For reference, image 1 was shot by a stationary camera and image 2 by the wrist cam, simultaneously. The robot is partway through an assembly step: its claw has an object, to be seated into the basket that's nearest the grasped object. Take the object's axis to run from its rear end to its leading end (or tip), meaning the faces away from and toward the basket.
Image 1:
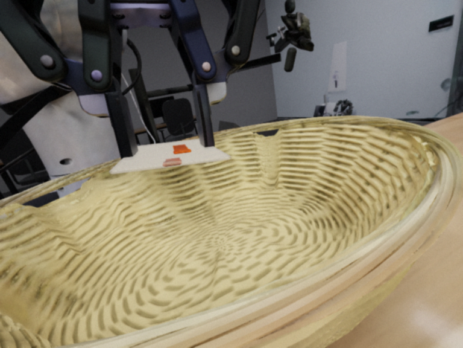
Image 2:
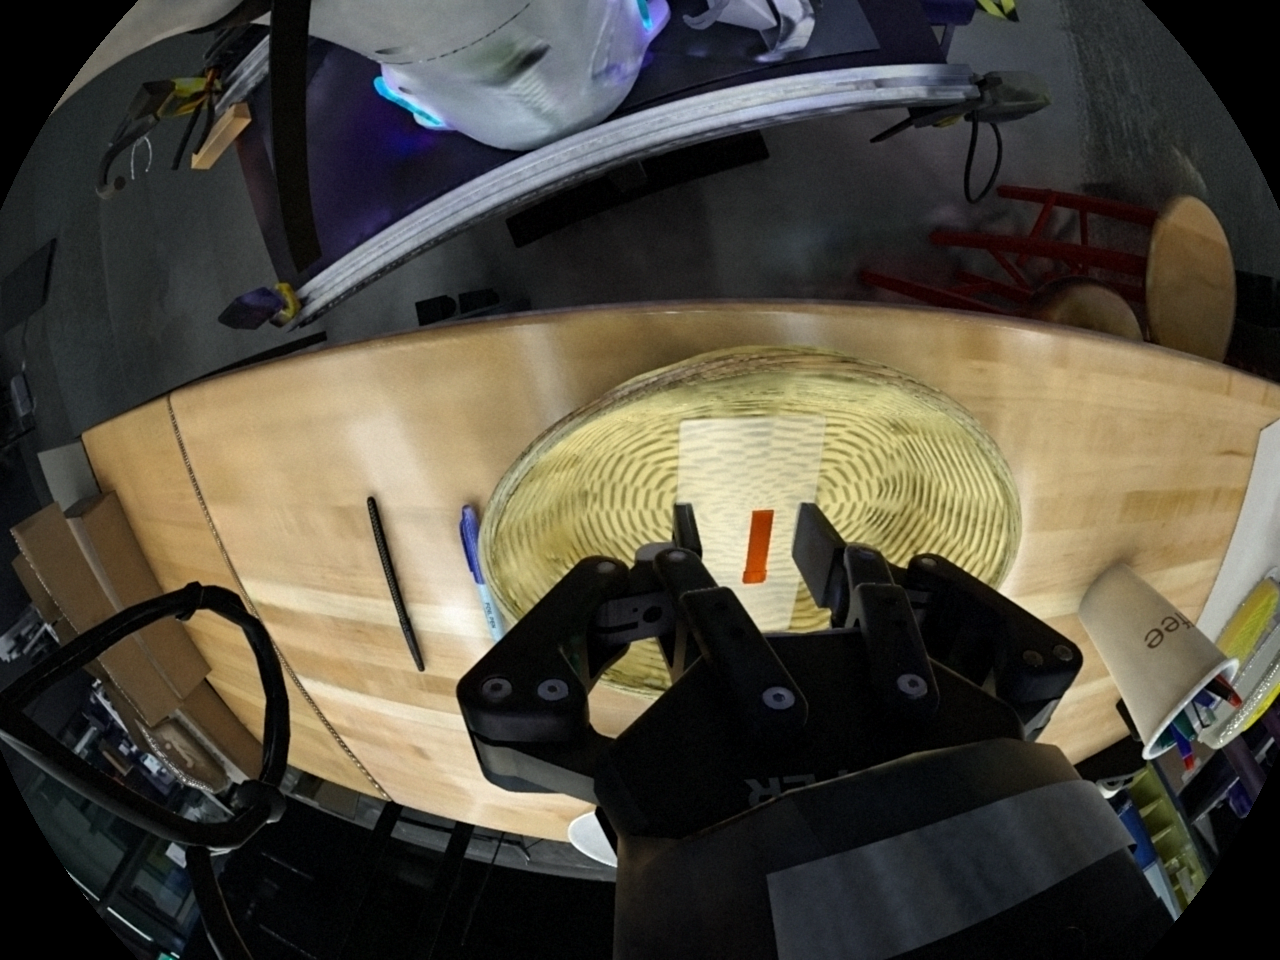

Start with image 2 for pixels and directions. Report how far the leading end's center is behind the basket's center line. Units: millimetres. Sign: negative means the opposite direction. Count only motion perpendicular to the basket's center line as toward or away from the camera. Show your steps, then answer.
Image 2: leading end at [743, 535], basket at [769, 580]
Image 1: leading end at [170, 151], basket at [203, 166]
Let g be the gap along the axis, d the offset away from image 2's camera, and s the offset to the right in image 2
s ≈ -6.8 mm
In image 2 it looks -17.6 mm out along the axis: 0.63 g + 0.78 d + 0.02 s = -17.6
In image 1 it looks 13.0 mm out along the axis: 0.96 g - 0.27 d + 0.11 s = 13.0
Solving: g = 6.5 mm, d = -27.7 mm
So: -27.7

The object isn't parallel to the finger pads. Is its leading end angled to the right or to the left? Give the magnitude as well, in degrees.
Hard to tell from this view: somewhere between 21° left and 15° right. A closer look or another angle would help.

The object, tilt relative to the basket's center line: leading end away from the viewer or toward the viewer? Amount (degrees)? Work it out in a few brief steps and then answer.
If it were straight, the object would be seen about 33° from end-on
It's seen about 33° from end-on
Its rear end leans 33 - 33 = 0°
So: 0°

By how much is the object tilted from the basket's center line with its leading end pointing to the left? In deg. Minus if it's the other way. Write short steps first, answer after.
Leading end at [743, 535]
10 mm back along its center line: [749, 550]
If it were straight, that would be at [745, 551]
The difference has a component of 4.0 px to the right
At about 2.93 px/mm, that's 4.0 / 2.93 = 1.4 mm
Its rear end leans asin(1.4 / 10) = 8° that way, so its leading end points to the left
So: +8
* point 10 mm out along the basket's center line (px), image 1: [198, 147]
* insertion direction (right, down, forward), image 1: [0.19, 0.92, 0.34]
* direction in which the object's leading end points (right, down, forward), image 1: [0.08, 0.96, 0.27]
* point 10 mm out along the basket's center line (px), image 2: [772, 596]
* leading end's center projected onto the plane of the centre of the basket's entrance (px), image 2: [741, 526]
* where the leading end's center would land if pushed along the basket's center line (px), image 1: [173, 162]
